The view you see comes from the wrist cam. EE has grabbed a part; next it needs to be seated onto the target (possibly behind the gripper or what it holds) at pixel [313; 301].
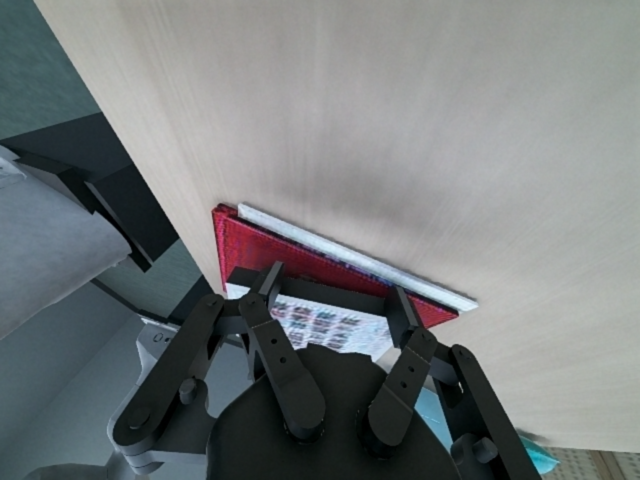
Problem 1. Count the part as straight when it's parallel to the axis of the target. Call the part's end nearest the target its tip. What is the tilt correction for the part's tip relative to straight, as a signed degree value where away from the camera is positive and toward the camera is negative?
-6.3°
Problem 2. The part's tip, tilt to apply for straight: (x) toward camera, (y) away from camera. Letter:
x
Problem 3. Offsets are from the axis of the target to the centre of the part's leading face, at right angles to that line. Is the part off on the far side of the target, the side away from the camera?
No
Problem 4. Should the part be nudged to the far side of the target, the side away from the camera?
Yes
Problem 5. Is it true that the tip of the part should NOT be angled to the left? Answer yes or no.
yes
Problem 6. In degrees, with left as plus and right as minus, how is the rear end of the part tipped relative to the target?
-7.0°
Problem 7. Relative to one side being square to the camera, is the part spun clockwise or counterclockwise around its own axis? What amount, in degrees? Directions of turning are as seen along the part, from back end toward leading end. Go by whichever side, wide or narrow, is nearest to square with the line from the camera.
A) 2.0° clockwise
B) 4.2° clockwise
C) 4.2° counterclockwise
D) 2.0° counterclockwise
B
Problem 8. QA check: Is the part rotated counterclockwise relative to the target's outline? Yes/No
Yes
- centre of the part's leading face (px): (313, 314)
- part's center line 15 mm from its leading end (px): (311, 329)
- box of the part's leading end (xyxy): [234, 265, 411, 349]
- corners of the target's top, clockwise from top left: (209, 209), (461, 316), (371, 352), (222, 291)
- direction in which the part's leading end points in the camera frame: [0.13, -0.65, 0.75]
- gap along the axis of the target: 21.1 mm
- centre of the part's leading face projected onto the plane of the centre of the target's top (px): (319, 295)
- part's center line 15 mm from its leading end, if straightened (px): (309, 329)
